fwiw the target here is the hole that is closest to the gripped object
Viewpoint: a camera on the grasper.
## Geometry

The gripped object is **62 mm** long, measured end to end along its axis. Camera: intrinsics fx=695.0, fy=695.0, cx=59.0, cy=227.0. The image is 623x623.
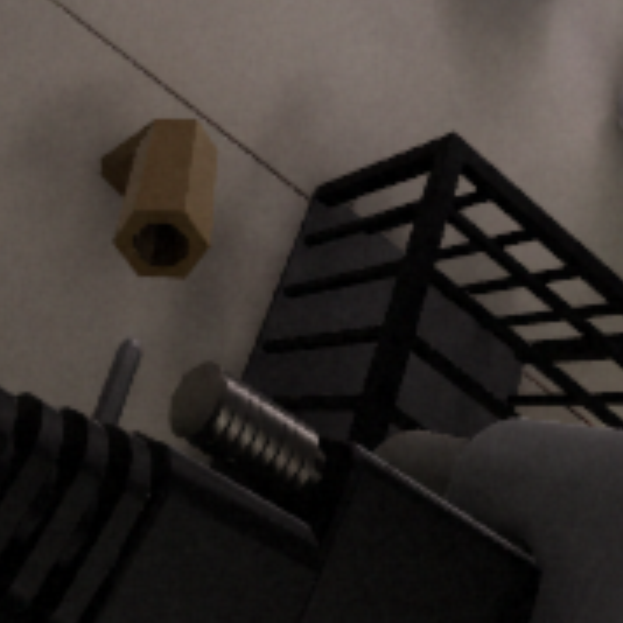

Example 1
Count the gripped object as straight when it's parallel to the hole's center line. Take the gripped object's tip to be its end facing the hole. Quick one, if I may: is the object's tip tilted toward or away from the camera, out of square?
Toward
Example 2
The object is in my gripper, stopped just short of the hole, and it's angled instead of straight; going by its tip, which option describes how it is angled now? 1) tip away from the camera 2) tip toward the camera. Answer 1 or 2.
2
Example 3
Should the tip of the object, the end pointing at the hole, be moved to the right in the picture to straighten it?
No
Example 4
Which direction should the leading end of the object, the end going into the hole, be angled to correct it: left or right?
left
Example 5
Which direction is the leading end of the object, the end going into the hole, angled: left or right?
right
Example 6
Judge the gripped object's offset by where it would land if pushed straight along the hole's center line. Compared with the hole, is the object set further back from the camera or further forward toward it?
Further back
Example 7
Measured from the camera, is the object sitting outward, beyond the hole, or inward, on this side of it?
Outward
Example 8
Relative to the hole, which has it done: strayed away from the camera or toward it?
away
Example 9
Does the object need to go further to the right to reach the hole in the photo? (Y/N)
Y
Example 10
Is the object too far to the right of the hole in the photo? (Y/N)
N
